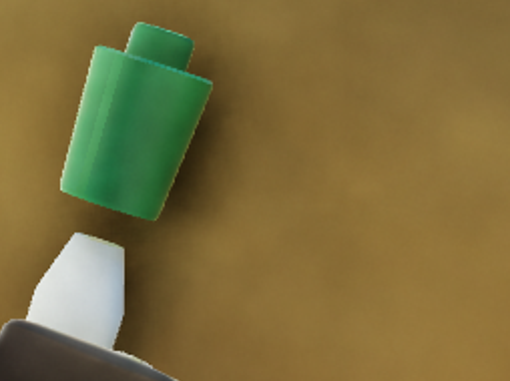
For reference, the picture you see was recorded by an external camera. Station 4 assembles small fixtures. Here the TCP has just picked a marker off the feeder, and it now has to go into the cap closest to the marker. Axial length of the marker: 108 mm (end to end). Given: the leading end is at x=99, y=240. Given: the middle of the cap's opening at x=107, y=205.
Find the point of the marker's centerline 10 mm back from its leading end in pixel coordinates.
x=79, y=300

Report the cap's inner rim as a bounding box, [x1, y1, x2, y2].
[64, 190, 152, 219]

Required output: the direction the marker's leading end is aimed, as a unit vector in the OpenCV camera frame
[0.30, -0.94, -0.16]

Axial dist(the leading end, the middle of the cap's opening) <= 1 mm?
No

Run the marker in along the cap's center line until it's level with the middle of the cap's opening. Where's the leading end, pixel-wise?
x=111, y=206

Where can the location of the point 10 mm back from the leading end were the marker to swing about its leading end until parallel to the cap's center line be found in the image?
x=79, y=300

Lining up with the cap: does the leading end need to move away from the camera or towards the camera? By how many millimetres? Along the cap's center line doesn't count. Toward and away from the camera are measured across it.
Unclear from this view: probably between 18.0 mm towards and 8.0 mm away. I'd look again from closer, or from another side.

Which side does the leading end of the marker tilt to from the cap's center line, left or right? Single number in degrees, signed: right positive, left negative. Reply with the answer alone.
-0.5
